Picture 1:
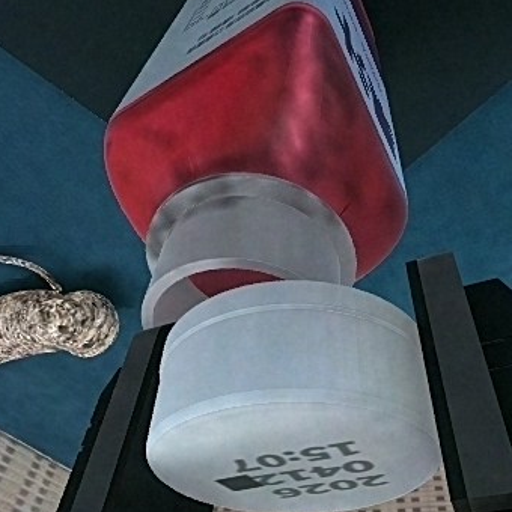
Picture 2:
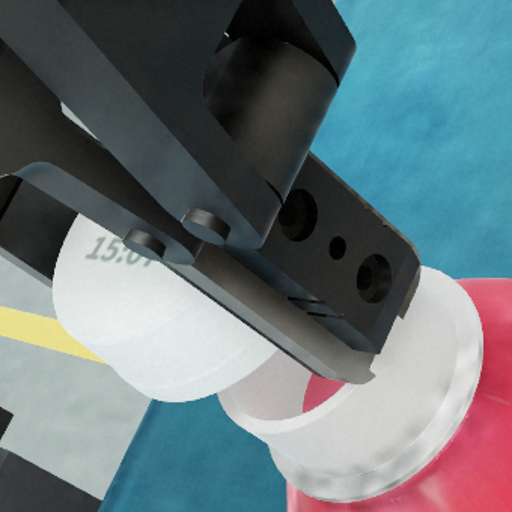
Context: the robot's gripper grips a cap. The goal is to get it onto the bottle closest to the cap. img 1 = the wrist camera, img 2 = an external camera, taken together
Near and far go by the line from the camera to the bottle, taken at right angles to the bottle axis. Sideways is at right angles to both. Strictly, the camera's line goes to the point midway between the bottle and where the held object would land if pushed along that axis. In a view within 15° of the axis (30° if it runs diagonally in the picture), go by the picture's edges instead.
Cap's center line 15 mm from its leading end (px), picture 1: (297, 460)
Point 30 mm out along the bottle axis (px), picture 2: (163, 222)
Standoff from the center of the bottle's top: 8 mm
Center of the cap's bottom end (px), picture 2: (225, 284)
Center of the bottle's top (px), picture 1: (243, 335)
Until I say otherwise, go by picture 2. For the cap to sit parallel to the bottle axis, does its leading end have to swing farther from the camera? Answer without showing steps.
Yes
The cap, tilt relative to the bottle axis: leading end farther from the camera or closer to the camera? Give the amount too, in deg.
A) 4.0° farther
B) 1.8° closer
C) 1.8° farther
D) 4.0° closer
B
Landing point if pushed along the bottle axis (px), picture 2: (260, 311)
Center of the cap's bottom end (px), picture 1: (297, 368)
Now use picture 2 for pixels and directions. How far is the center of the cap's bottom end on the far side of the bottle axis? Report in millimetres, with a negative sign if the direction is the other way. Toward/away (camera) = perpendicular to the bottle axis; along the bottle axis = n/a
10
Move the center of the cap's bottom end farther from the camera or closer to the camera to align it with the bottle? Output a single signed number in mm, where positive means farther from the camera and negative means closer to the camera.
-10
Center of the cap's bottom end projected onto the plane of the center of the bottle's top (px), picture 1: (300, 328)
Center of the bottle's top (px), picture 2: (300, 327)
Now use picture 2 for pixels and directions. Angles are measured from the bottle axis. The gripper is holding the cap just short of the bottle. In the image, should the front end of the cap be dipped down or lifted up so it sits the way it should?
up
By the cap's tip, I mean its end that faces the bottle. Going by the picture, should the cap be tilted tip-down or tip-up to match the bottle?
tip-up
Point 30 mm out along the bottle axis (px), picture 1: (215, 511)
